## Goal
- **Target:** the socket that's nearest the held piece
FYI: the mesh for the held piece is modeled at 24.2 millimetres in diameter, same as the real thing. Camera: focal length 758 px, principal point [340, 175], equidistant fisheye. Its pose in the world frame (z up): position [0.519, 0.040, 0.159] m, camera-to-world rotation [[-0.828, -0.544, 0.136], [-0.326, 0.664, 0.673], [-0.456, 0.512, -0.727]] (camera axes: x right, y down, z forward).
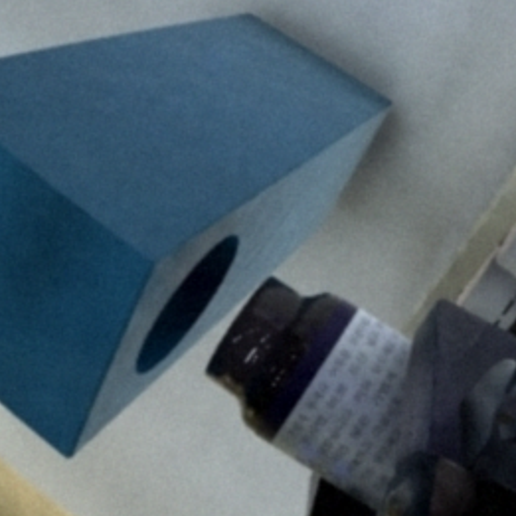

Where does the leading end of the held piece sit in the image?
[239, 326]

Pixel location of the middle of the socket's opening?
[188, 305]

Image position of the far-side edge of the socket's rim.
[201, 314]

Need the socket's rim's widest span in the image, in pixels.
170 px

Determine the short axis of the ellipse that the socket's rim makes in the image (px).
35 px

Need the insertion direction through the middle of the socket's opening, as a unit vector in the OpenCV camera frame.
[-0.83, -0.54, 0.14]

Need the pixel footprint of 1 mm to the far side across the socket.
1.2

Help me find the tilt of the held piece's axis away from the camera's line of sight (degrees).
83.3 degrees

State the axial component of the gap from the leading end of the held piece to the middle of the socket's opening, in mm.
10.2 mm

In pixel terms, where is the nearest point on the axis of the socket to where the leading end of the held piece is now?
[238, 341]

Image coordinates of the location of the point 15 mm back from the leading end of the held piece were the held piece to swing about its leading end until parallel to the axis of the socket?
[322, 383]

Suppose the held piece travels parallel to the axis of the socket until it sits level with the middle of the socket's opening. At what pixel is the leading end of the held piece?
[184, 287]

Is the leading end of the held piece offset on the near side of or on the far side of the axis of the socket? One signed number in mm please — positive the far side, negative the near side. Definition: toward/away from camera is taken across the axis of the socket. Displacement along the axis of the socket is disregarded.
-10.0

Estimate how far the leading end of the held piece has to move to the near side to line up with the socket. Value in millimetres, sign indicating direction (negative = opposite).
-10.0

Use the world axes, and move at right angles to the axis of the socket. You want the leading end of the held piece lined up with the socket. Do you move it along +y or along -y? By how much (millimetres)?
+y, 9.5 mm

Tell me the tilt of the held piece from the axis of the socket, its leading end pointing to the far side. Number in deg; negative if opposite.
-0.9

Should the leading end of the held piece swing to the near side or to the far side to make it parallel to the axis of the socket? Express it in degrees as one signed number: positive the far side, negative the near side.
0.9

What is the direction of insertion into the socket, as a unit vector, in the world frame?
[1.00, 0.00, 0.00]

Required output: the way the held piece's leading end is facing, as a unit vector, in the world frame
[1.00, 0.00, 0.03]

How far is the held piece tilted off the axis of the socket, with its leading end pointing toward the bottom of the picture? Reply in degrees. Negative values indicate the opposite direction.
1.4

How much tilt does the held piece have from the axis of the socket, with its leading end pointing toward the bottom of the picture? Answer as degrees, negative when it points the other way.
1.4

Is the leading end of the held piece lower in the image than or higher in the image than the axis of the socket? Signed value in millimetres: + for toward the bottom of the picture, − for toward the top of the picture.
-1.9

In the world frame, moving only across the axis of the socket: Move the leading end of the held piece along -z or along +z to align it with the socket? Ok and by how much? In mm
-z, 3.8 mm
